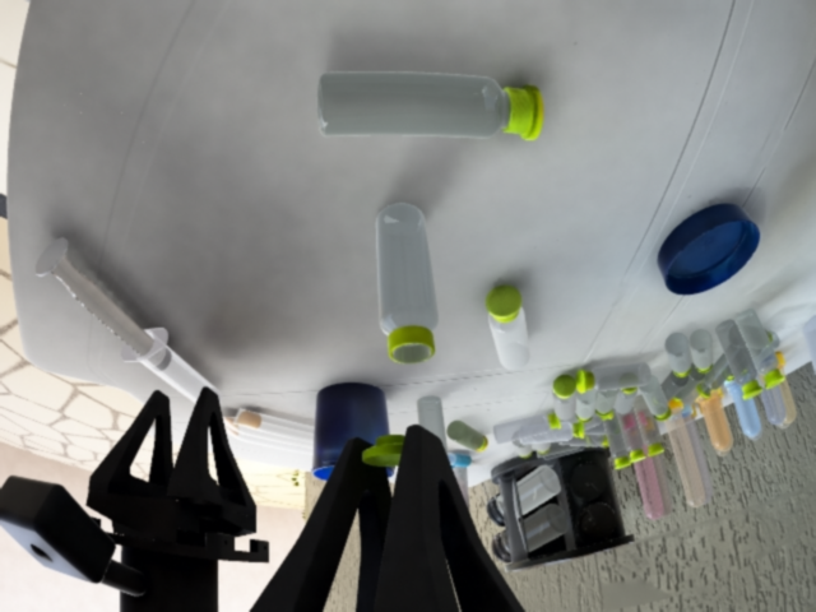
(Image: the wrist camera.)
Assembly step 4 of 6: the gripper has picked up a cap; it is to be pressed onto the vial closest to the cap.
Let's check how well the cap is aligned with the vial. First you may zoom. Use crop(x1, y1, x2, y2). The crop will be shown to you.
crop(280, 290, 470, 480)
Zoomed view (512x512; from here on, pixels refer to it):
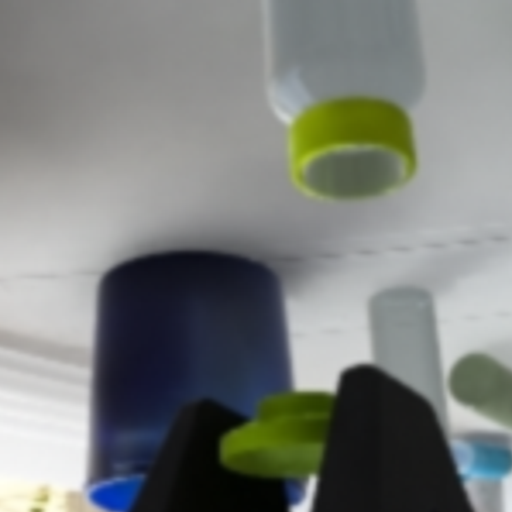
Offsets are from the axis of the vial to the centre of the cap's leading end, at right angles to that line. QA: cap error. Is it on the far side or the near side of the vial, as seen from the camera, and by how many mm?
Far side, 3 mm
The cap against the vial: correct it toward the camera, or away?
toward the camera
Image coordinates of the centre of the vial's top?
(354, 173)
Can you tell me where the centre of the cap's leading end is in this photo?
(302, 402)
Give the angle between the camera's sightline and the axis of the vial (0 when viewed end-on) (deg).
61.8°
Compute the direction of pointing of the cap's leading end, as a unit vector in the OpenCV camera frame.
[-0.07, -0.84, 0.54]
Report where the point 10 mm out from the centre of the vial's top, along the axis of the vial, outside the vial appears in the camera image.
(362, 254)
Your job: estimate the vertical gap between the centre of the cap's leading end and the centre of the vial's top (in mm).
25 mm
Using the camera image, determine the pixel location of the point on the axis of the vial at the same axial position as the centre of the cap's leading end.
(374, 386)
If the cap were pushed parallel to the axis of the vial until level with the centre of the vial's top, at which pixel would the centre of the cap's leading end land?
(288, 193)
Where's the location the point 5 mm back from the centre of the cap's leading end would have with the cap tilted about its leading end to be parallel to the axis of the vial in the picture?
(305, 447)
